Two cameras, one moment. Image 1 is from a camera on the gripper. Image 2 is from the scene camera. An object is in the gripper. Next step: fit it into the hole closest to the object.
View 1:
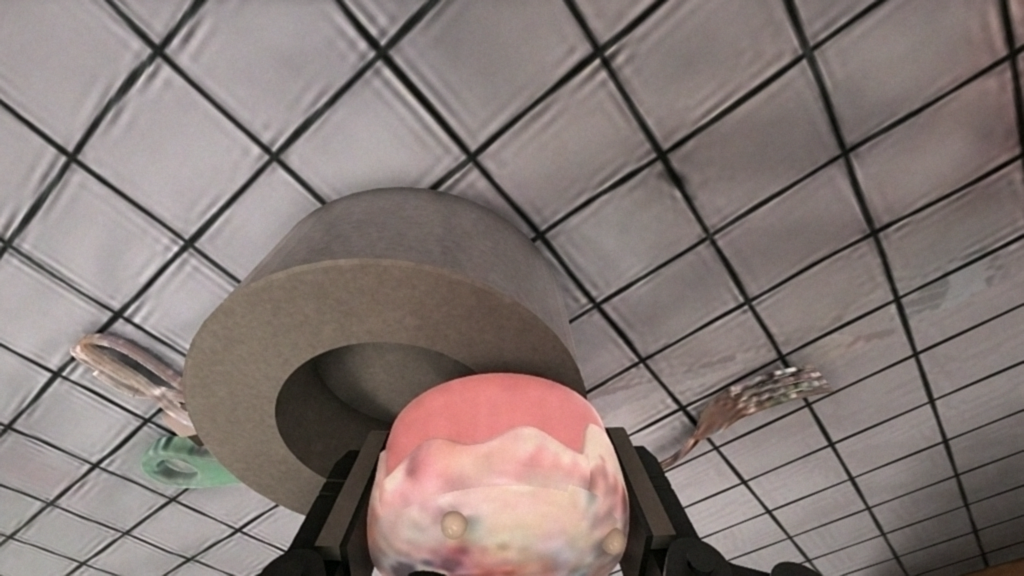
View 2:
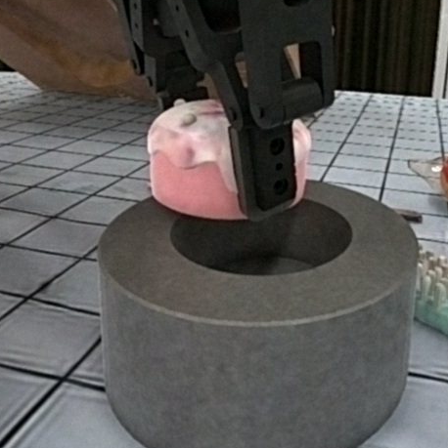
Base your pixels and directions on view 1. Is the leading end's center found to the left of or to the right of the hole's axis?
Right
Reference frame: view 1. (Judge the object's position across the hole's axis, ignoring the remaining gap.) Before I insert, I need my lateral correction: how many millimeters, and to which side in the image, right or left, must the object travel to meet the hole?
31.3 mm, left
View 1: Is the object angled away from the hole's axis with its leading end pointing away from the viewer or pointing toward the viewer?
Toward
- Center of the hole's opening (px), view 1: (394, 430)
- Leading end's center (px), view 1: (498, 442)
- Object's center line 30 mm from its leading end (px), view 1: (500, 547)
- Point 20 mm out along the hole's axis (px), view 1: (380, 491)
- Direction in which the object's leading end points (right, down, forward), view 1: [-0.04, -0.57, 0.82]
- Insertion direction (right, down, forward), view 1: [-0.04, -0.53, 0.85]
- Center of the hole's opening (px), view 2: (262, 227)
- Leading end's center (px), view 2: (229, 192)
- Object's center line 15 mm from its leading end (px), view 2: (230, 159)
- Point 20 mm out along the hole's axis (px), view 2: (263, 178)
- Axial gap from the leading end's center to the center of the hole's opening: 3.1 mm
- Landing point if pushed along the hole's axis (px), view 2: (229, 199)
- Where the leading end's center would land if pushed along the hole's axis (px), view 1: (497, 434)
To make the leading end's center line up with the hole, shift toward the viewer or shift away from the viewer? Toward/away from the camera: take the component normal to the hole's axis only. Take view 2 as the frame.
Toward
